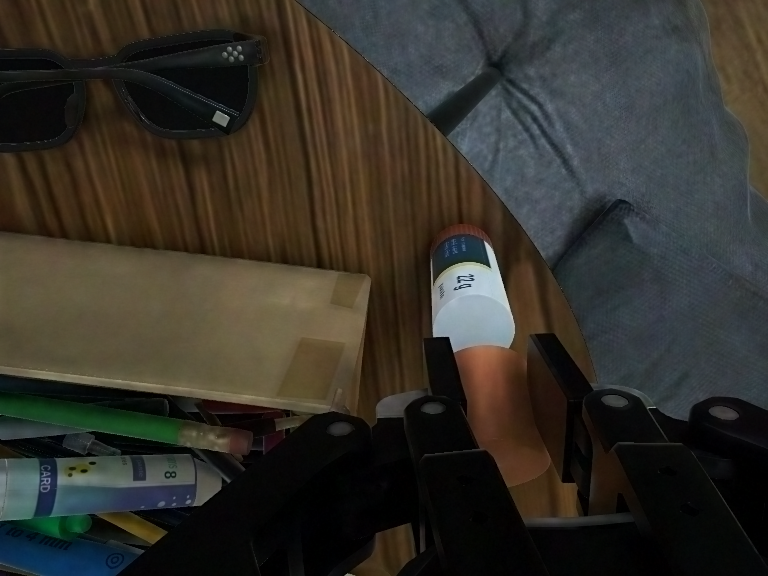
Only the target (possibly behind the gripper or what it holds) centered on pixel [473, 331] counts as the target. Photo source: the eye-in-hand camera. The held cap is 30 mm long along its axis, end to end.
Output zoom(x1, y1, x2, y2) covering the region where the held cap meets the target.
zoom(350, 260, 650, 560)
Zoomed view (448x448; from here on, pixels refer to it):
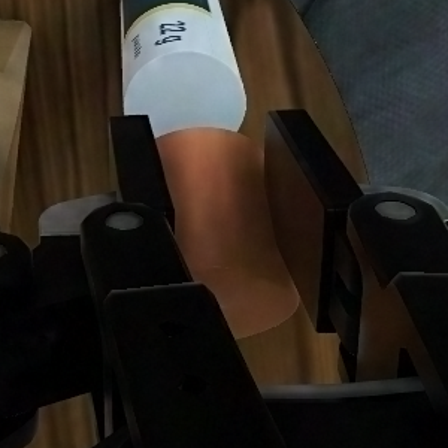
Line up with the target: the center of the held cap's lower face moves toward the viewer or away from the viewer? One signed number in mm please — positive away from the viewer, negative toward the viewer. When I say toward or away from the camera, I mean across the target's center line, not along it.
0
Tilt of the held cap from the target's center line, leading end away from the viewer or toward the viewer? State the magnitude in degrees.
Toward, 22°
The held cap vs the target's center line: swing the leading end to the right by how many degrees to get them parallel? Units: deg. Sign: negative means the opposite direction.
+1
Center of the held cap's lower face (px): (194, 171)
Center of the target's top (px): (184, 106)
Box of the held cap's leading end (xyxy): [123, 126, 266, 213]
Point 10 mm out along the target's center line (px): (187, 128)
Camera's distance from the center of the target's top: 21.2 cm
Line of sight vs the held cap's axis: 54°
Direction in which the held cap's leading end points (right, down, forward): [-0.03, -0.71, 0.71]
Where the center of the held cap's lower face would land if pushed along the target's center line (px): (184, 108)
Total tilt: 22°
